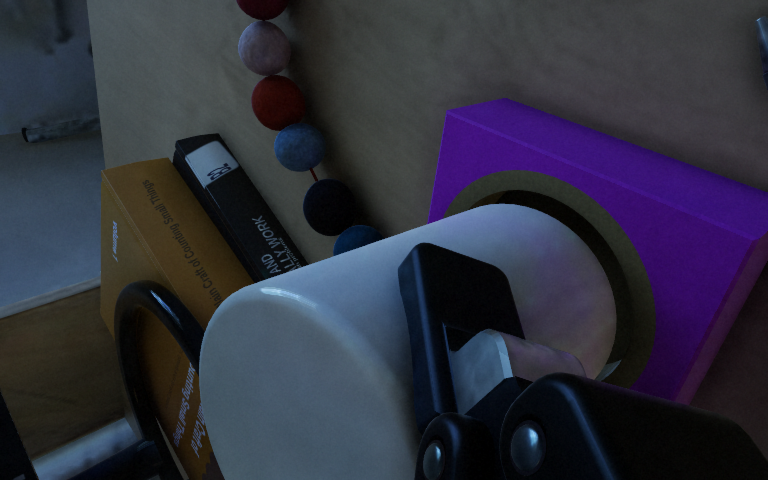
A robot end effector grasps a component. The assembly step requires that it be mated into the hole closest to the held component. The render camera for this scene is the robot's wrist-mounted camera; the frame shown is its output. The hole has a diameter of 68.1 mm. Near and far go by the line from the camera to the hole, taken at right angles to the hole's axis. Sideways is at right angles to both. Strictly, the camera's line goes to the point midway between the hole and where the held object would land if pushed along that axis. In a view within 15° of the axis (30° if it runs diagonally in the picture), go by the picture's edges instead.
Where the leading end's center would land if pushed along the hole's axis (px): (528, 292)
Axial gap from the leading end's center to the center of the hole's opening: 8 mm
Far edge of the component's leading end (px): (448, 341)
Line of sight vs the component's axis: 33 degrees
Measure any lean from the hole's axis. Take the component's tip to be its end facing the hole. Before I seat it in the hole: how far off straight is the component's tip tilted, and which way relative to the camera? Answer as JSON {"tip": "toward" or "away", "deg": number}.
{"tip": "away", "deg": 10}
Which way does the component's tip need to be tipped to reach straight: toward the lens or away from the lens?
Toward the lens, by 10°.
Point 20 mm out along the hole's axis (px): (490, 315)
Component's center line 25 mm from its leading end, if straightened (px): (462, 332)
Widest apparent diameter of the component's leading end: 207 px
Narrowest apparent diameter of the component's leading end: 170 px
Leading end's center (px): (513, 301)
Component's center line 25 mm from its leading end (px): (474, 329)
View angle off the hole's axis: 41 degrees
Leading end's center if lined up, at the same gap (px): (513, 301)
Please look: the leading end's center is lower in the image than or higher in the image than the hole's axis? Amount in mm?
0 mm
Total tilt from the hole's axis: 10 degrees
